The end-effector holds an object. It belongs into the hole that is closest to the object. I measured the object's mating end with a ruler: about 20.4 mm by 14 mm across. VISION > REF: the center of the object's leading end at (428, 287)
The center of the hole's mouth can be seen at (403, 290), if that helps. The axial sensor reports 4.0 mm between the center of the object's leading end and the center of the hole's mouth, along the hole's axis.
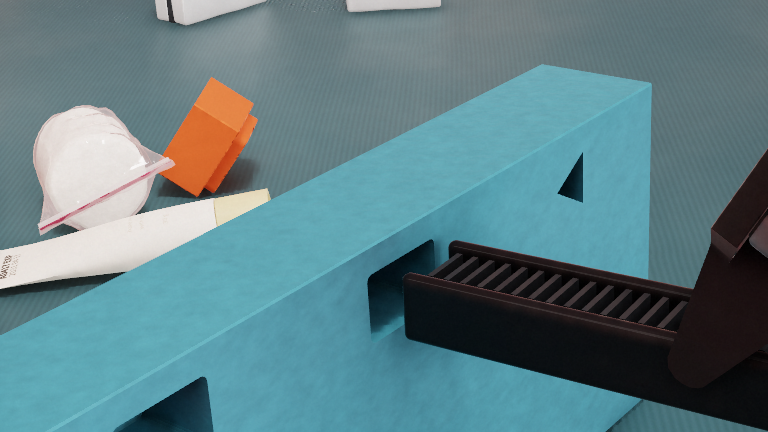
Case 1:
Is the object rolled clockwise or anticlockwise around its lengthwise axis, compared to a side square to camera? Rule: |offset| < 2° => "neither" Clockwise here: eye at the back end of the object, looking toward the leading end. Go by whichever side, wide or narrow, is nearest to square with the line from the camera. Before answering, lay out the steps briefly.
Across its leading end, its midline runs from (427, 255) to (429, 319)
Square to the camera, that would run from (436, 253) to (420, 322)
So it's rolled about 29° anticlockwise
So: Anticlockwise
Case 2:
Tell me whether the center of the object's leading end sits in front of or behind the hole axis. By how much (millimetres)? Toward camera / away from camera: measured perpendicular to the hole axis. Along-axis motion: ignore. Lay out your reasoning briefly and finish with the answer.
Leading end at (428, 287), hole at (403, 290)
Gap along the axis ≈ 4.0 mm
Pushed straight in, it lands at (412, 283)
Its miss has a component of 6.8 px away from the viewer
Scale that way ≈ 2.86 px/mm
Offset = 6.8 / 2.86 = 2.4 mm
So: Behind, 2.4 mm
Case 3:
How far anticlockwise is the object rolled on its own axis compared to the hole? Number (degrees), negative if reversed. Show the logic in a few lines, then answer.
Across its leading end, its midline runs from (427, 255) to (429, 319)
Matched to the hole, that would run from (426, 255) to (430, 319)
So it's rolled about 1° clockwise
So: -1
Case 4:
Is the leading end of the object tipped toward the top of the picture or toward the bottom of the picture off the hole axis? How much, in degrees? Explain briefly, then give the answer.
Leading end at (428, 287)
50 mm back along its center line: (668, 343)
If it were straight, that would be at (655, 356)
The difference has a component of 16.2 px toward the top of the picture
At about 5.65 px/mm, that's 16.2 / 5.65 = 2.9 mm
Its back end leans asin(2.9 / 50) = 3° that way, so its leading end points toward the bottom of the picture
So: Down, 3°
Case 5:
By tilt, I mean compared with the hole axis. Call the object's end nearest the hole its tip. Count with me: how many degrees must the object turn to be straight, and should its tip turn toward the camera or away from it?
5 degrees, away from the camera.
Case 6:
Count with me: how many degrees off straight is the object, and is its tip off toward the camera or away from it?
5 degrees, toward the camera.
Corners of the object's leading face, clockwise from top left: (399, 275), (453, 236), (455, 299), (402, 341)
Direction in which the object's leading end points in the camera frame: [-0.84, -0.17, 0.52]
